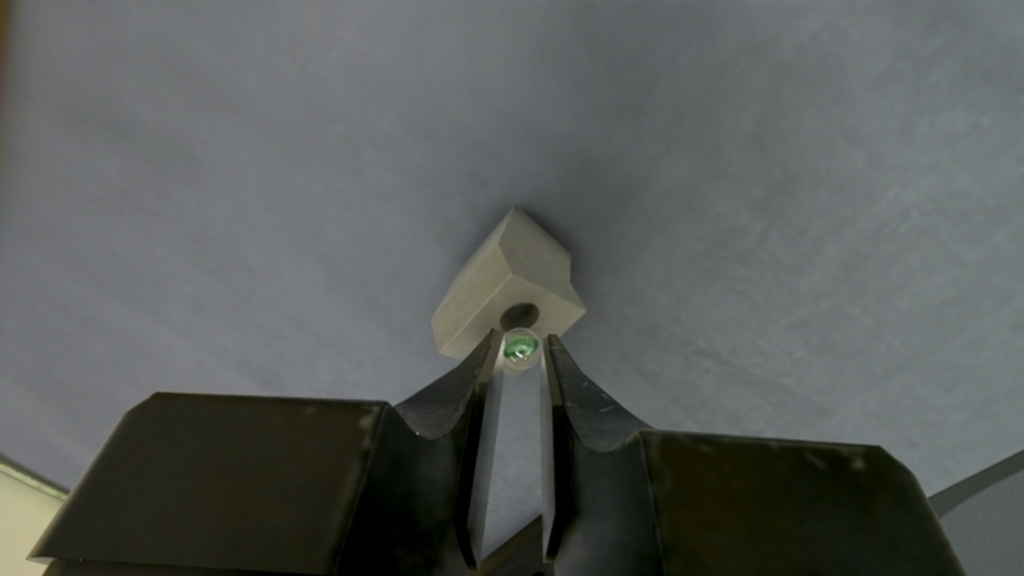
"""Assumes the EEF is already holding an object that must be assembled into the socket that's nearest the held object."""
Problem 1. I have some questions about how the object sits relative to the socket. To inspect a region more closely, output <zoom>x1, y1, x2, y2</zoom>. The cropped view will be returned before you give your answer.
<zoom>450, 280, 560, 390</zoom>
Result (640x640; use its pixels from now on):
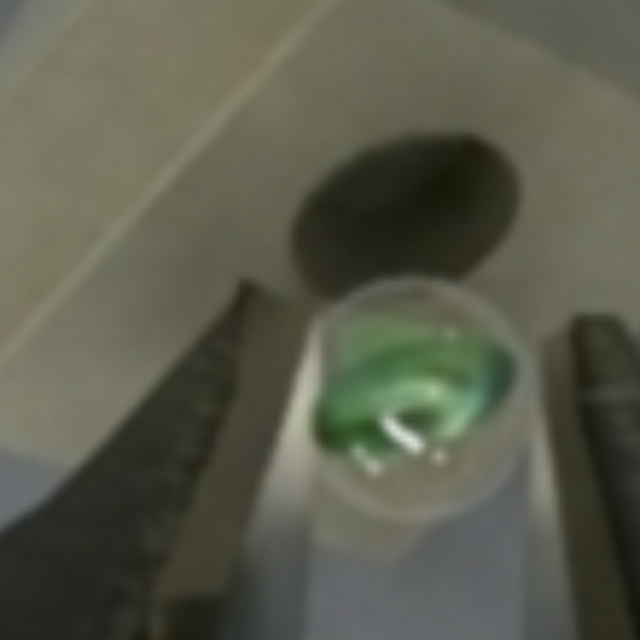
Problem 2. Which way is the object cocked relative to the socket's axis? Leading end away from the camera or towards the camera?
towards
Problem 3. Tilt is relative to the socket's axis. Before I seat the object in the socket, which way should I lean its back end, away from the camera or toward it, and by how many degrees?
Toward the camera, by 9 degrees.
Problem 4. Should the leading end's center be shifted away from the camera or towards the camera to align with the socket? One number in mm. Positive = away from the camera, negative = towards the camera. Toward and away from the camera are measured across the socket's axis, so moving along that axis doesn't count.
-0.4
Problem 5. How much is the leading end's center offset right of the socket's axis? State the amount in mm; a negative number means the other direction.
-3.3
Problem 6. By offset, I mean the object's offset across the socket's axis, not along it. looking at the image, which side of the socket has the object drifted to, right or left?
left
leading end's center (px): (379, 299)
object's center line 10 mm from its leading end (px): (428, 443)
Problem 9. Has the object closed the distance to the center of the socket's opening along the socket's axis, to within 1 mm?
no
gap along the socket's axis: 4.5 mm
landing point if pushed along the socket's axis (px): (357, 246)
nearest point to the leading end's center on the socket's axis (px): (428, 274)
